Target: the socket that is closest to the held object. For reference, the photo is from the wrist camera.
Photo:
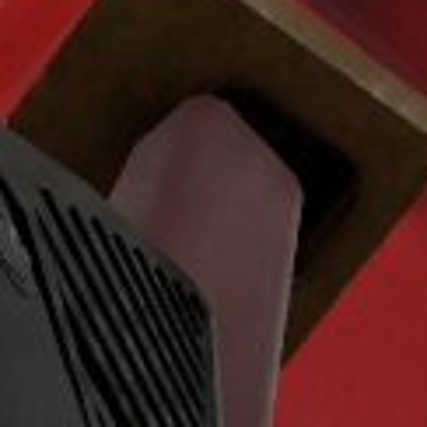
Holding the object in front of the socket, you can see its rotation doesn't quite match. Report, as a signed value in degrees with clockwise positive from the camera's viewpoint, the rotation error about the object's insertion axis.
+11 degrees
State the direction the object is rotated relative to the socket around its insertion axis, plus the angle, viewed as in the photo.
clockwise, 11°
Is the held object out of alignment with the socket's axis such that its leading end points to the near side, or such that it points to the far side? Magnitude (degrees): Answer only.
0 degrees
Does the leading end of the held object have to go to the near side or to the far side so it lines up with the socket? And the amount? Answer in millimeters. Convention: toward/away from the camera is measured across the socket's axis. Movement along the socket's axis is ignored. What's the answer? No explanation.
0.2 mm to the far side
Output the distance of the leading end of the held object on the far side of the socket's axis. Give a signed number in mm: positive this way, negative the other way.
-0.2
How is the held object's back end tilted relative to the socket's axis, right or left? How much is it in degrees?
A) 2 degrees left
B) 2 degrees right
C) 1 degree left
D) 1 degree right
A
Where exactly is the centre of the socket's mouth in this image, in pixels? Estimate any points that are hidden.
(255, 185)
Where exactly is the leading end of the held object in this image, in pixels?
(214, 180)
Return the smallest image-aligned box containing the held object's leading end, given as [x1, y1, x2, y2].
[126, 95, 302, 263]
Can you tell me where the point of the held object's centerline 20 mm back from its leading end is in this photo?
(197, 232)
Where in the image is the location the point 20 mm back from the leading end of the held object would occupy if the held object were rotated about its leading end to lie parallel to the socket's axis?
(205, 233)
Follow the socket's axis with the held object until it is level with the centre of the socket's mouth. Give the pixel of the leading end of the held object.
(214, 178)
